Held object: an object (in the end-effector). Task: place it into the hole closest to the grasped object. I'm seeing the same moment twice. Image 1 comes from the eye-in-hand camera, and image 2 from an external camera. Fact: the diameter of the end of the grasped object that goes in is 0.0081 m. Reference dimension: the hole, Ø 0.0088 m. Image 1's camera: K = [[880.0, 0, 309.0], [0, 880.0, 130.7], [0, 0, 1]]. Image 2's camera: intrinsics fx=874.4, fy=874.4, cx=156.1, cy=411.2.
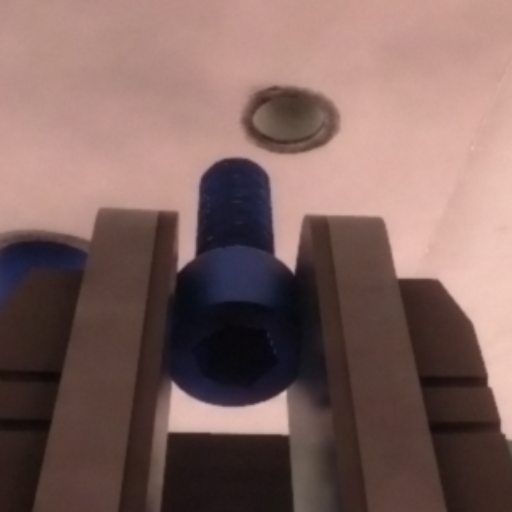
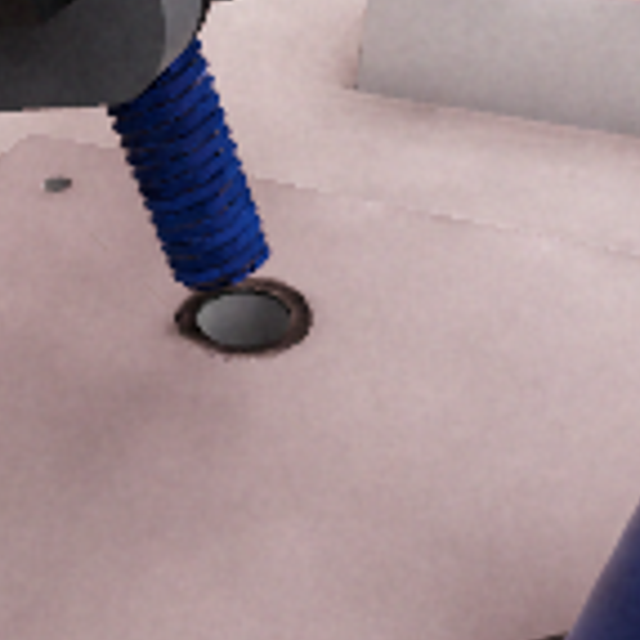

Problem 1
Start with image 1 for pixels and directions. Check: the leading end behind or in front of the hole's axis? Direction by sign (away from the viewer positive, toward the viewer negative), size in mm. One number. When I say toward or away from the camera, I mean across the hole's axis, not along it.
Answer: -0.3

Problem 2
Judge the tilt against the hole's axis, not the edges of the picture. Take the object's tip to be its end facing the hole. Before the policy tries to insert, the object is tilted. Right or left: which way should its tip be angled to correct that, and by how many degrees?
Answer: Right, 2 degrees

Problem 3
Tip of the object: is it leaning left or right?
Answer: Left.

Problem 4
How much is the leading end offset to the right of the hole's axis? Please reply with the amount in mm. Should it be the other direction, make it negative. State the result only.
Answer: -6.4

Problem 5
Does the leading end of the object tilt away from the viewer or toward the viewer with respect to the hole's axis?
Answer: away

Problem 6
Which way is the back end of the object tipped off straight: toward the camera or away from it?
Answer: The back end is tipped toward the camera.
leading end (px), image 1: [234, 185]
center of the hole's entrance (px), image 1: [288, 121]
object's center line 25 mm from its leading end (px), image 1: [235, 333]
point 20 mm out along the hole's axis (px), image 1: [292, 259]
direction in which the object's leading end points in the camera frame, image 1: [-0.08, -0.48, 0.87]
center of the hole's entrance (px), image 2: [244, 315]
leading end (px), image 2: [222, 264]
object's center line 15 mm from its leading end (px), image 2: [156, 86]
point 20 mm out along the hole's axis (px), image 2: [250, 113]
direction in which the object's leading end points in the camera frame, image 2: [0.35, 0.76, 0.55]
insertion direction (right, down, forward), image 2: [0.05, 0.71, 0.70]
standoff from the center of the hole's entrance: 10.1 mm
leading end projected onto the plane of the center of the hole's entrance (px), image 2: [221, 358]
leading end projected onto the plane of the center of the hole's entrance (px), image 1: [236, 120]

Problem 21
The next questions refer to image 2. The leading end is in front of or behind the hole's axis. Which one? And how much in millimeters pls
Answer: in front, 6.1 mm
